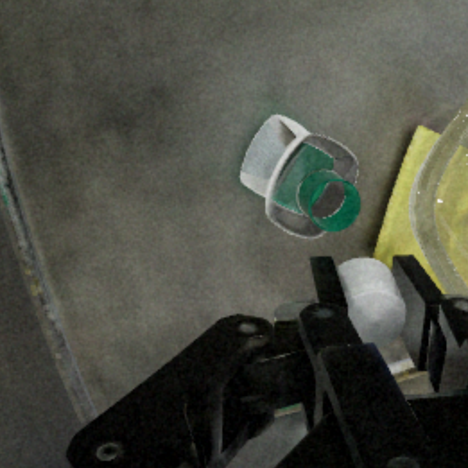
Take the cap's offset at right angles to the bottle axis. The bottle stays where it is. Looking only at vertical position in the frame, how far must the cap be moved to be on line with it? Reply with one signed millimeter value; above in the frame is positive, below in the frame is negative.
+19 mm

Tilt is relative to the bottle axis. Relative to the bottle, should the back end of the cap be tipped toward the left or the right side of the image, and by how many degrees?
Toward the right side, 8 degrees

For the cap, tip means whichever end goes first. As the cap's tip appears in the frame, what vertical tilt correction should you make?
Tip tilted down

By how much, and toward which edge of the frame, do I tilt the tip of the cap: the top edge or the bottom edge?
11° toward the bottom edge
